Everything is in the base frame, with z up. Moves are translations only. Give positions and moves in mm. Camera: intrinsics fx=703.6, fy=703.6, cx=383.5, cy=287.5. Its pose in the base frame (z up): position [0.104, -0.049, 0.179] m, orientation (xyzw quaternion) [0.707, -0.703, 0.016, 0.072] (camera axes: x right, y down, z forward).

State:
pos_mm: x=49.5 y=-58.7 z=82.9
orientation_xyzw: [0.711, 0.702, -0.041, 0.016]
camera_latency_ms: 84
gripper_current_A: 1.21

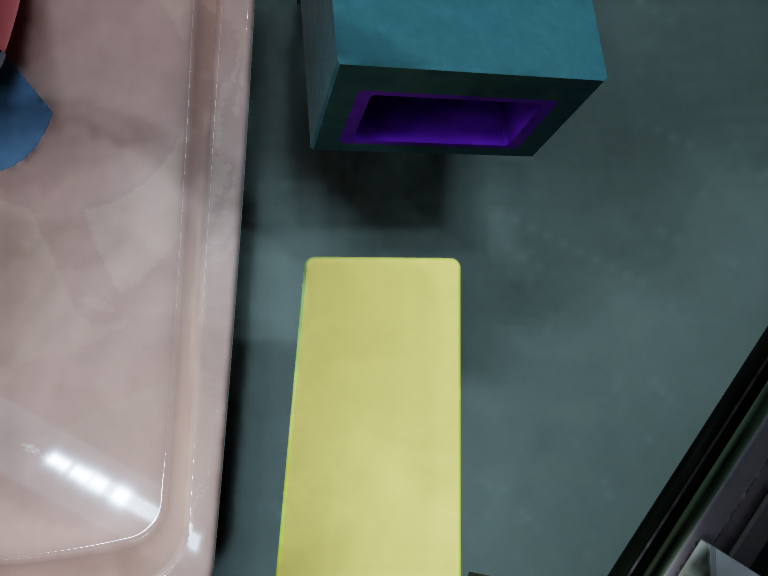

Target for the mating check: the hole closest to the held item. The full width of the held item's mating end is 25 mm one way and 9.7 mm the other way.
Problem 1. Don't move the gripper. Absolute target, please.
x=49.5 y=-58.7 z=82.9
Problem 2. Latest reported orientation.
[0.711, 0.702, -0.041, 0.016]
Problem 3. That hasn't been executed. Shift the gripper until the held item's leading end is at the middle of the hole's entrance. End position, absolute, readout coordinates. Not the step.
x=74.9 y=-70.5 z=74.4
